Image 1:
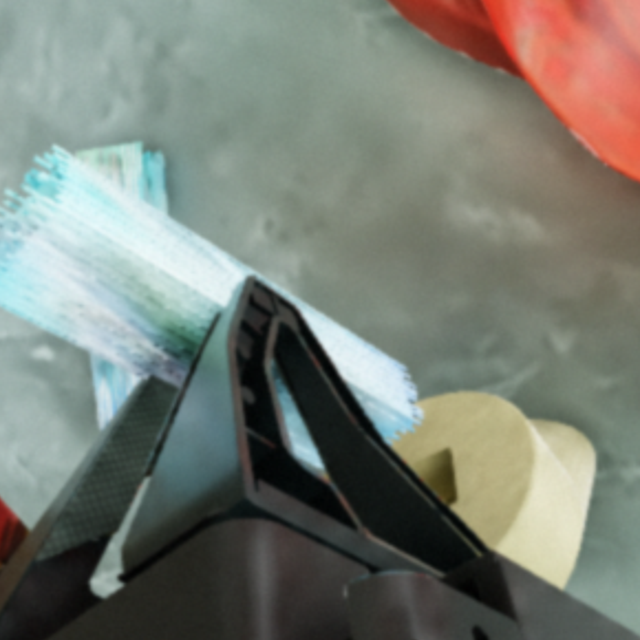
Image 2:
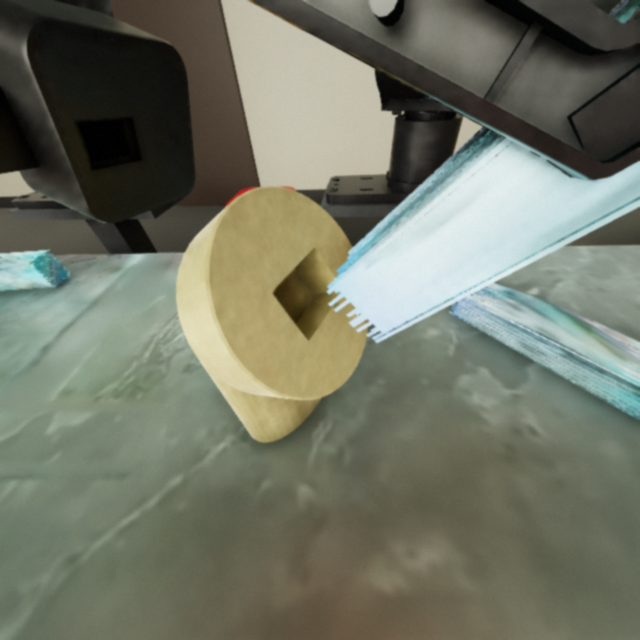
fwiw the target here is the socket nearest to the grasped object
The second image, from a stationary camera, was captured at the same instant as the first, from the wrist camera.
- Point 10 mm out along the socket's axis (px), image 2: (335, 284)
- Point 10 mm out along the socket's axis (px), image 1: (382, 468)
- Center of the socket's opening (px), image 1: (405, 495)
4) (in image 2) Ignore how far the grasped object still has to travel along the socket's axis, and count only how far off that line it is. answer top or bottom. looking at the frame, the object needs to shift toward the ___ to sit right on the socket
top
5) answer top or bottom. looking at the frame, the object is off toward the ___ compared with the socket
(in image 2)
bottom
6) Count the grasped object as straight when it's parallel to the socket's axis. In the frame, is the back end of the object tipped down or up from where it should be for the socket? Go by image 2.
up
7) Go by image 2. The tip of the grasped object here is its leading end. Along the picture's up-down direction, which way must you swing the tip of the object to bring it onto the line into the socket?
Upward
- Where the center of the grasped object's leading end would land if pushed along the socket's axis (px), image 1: (424, 481)
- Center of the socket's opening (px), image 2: (312, 291)
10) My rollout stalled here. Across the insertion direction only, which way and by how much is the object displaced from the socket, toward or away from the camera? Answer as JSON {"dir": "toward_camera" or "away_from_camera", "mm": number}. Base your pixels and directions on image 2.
{"dir": "toward_camera", "mm": 4.1}
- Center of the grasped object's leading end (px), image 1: (378, 426)
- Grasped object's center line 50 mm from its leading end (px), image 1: (217, 335)
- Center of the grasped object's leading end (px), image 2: (359, 293)
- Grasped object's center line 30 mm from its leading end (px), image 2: (473, 207)
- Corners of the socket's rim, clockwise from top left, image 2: (315, 245), (343, 290), (309, 342), (270, 293)
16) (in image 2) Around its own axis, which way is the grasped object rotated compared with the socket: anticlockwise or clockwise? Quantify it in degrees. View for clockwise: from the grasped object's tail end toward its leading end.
Clockwise, 0.5°
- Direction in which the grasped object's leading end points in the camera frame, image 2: [-0.59, 0.45, 0.67]
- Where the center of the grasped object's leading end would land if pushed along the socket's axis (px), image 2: (307, 305)
